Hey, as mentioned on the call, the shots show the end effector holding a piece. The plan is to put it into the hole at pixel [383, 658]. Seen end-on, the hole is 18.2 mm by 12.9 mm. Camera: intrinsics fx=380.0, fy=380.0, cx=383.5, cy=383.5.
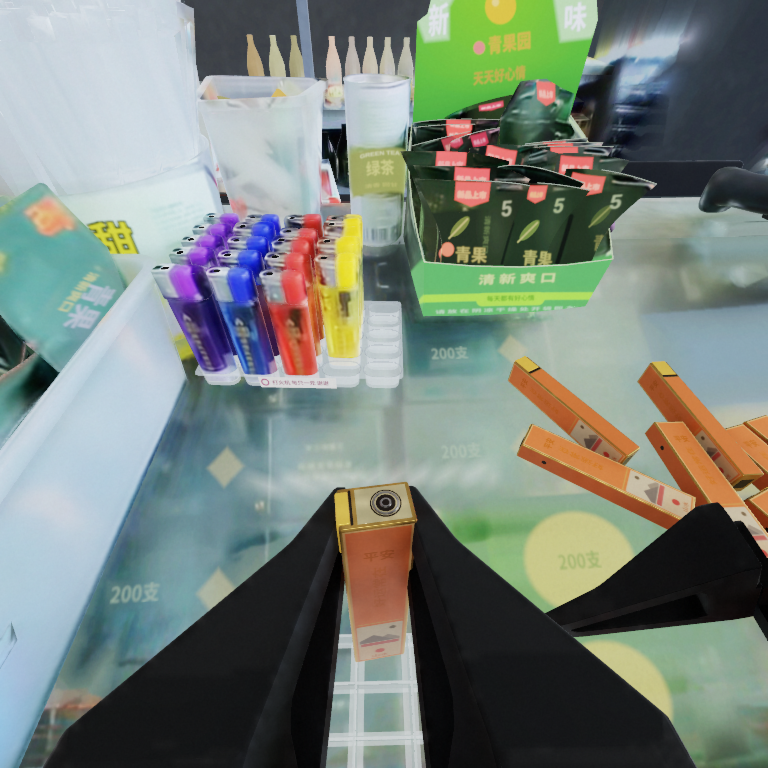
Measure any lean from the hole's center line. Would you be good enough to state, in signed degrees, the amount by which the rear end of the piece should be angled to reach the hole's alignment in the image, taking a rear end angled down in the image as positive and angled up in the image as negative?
+9°
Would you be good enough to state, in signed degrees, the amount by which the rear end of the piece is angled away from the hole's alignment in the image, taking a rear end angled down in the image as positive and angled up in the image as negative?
-9°
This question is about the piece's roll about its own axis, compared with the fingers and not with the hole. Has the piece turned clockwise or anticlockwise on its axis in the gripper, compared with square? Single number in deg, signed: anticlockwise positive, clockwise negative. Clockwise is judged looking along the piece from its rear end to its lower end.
8
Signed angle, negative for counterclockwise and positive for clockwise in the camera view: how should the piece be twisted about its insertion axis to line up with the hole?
7°
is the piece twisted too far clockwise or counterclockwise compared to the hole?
counterclockwise
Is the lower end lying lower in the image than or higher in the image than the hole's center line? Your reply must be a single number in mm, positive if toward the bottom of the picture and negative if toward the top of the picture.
-5
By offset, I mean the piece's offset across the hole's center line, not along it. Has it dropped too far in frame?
No
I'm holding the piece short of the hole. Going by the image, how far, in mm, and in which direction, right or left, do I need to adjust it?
2 mm, right
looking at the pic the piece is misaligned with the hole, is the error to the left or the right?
to the left
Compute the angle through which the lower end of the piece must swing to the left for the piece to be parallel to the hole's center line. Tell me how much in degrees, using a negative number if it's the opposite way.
1
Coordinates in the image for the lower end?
(377, 640)
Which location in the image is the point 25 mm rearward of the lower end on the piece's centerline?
(377, 610)
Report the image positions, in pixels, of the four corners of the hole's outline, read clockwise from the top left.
(358, 637), (407, 635), (410, 679), (357, 682)
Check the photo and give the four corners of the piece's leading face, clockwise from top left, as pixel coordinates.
(352, 627), (399, 619), (404, 654), (355, 663)
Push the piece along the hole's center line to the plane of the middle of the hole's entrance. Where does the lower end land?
(377, 642)
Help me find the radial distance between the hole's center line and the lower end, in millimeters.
5 mm
